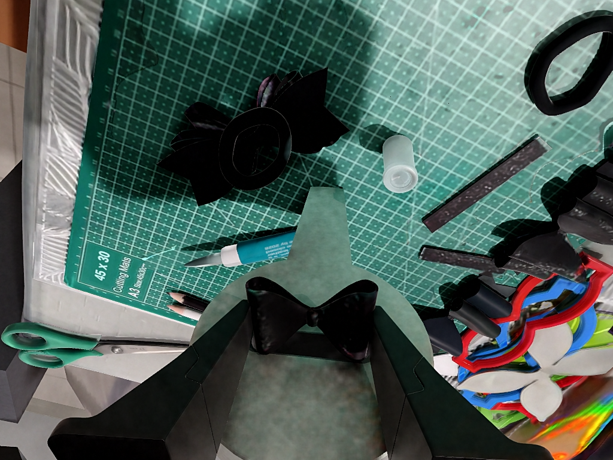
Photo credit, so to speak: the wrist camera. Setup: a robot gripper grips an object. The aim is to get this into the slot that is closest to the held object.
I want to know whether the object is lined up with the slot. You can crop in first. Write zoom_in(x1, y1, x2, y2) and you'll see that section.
zoom_in(200, 240, 420, 460)
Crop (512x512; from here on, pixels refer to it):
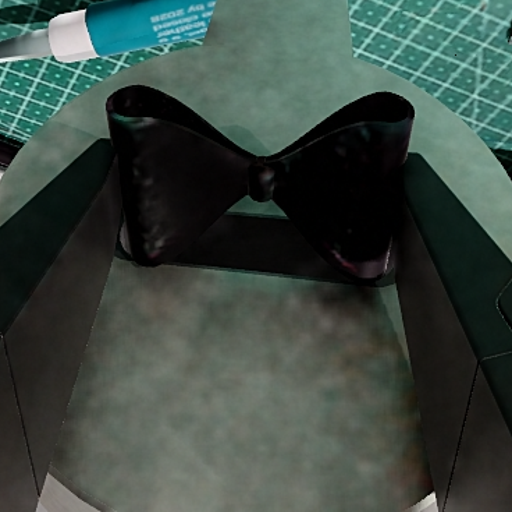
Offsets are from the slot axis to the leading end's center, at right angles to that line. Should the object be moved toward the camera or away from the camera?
away from the camera
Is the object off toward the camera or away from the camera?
toward the camera
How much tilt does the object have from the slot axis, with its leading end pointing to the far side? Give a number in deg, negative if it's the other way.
-12
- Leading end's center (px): (256, 259)
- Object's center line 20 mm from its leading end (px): (258, 171)
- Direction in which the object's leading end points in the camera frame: [-0.01, 0.86, 0.51]
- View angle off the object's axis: 44°
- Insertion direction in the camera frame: [-0.01, 0.73, 0.68]
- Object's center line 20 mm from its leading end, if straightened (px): (257, 191)
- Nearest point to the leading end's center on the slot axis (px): (257, 240)
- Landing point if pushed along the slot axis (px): (256, 263)
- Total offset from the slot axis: 3.8 mm
